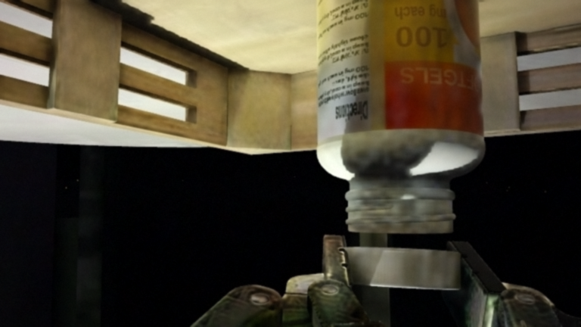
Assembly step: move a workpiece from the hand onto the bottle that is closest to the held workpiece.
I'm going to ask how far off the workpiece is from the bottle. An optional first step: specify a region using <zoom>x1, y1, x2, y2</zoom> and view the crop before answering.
<zoom>310, 130, 500, 320</zoom>
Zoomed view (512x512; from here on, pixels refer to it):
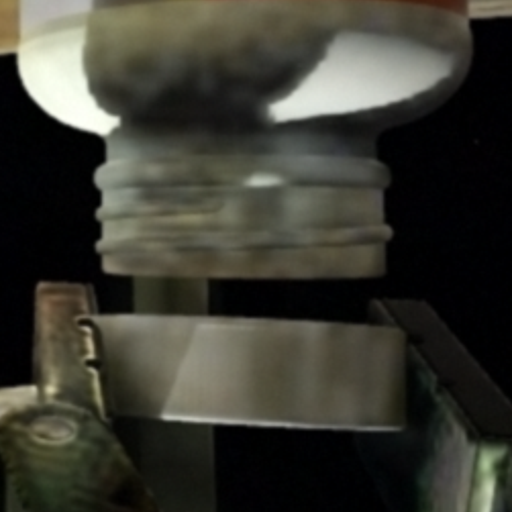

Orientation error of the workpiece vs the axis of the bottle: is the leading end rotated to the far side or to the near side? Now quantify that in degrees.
6° to the far side

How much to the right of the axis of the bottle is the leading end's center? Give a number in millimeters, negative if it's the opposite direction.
-1
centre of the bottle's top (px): (241, 273)
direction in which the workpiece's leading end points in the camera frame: [0.05, -0.98, 0.21]

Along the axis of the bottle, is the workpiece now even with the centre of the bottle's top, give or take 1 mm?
no
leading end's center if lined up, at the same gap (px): (242, 324)
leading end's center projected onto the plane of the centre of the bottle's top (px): (236, 273)
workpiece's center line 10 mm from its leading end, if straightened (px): (239, 405)
